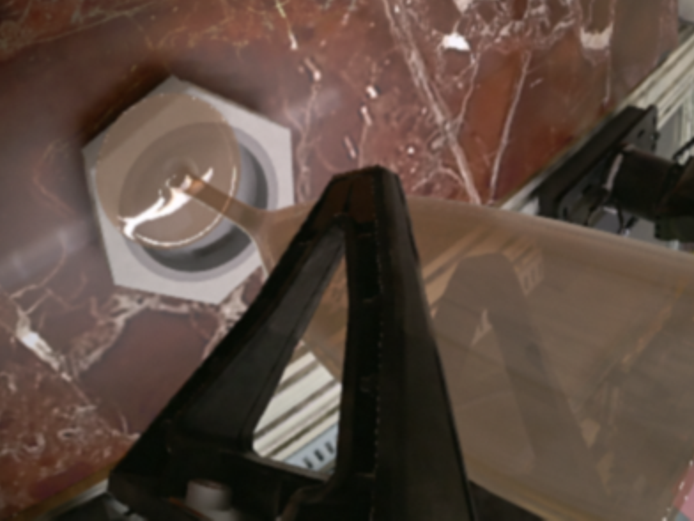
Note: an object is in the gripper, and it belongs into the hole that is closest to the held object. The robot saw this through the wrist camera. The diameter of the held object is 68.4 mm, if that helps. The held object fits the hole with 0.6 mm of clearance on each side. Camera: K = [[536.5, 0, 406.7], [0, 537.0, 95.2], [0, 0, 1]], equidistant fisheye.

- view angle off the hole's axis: 30°
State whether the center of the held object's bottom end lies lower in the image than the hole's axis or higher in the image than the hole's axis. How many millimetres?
23 mm higher
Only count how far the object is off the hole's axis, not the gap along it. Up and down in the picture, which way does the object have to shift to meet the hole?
Down
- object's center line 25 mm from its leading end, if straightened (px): (188, 193)
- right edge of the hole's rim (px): (267, 187)
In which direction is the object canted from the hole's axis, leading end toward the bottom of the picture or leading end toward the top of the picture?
down
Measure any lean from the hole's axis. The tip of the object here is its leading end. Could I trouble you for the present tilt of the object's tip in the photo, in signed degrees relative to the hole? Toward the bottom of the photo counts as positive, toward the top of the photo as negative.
+5°
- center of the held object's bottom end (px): (171, 172)
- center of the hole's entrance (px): (202, 206)
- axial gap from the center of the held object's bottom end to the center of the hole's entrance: 7 mm
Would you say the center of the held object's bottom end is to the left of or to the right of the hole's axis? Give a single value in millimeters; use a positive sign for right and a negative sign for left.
-14
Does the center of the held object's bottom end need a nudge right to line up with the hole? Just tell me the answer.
yes
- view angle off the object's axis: 25°
